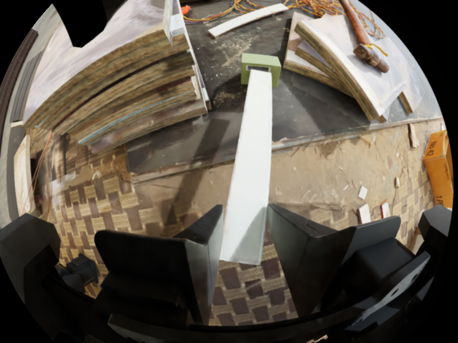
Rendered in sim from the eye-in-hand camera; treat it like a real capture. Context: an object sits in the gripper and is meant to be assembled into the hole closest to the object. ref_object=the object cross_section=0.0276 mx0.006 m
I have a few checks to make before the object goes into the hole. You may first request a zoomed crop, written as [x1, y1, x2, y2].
[220, 30, 320, 130]
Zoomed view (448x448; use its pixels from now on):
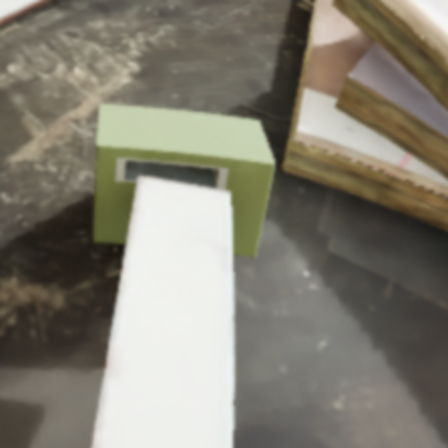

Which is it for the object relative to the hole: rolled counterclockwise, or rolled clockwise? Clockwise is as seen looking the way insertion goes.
clockwise

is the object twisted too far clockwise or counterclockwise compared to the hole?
clockwise

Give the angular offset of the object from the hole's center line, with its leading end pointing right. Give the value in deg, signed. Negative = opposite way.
5
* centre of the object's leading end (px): (183, 191)
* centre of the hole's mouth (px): (171, 174)
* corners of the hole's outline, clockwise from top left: (125, 160), (219, 169), (216, 188), (124, 179)
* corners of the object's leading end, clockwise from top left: (138, 174), (230, 191), (226, 207), (135, 191)
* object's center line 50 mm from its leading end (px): (176, 282)
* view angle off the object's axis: 28 deg
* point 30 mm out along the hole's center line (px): (176, 219)
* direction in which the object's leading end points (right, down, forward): [0.17, -0.88, 0.45]
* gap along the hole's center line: 11.7 mm
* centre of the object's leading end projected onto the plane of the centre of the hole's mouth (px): (181, 174)
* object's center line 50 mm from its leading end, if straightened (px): (193, 280)
